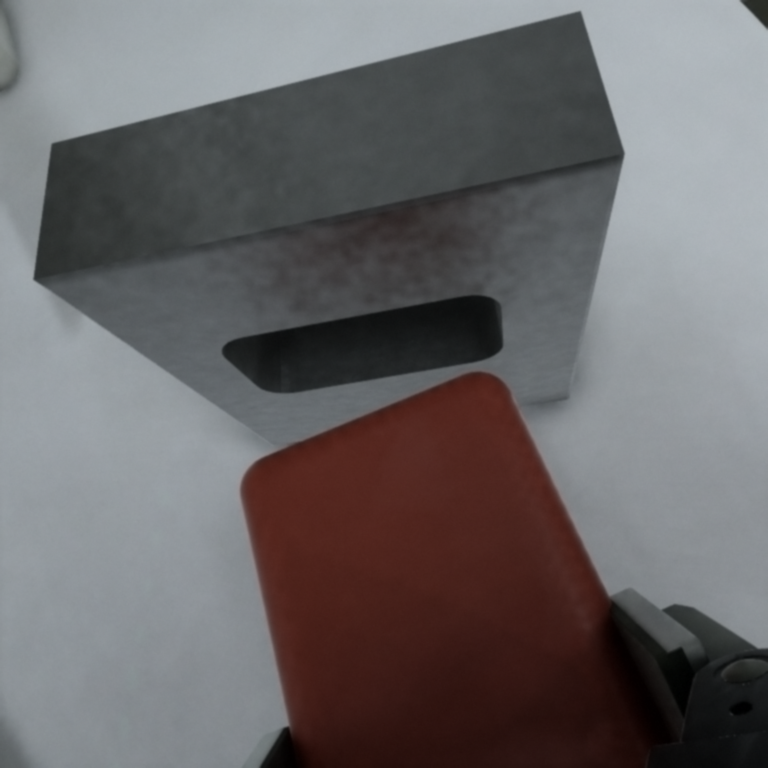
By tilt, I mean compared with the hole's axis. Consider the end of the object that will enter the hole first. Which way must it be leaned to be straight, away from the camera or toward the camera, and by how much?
Toward the camera, 7°

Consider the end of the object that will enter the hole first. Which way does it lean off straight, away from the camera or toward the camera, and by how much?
Away from the camera, 7°

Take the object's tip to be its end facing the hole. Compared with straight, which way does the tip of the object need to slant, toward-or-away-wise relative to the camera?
Toward the camera

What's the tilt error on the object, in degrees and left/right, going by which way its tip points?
13° left
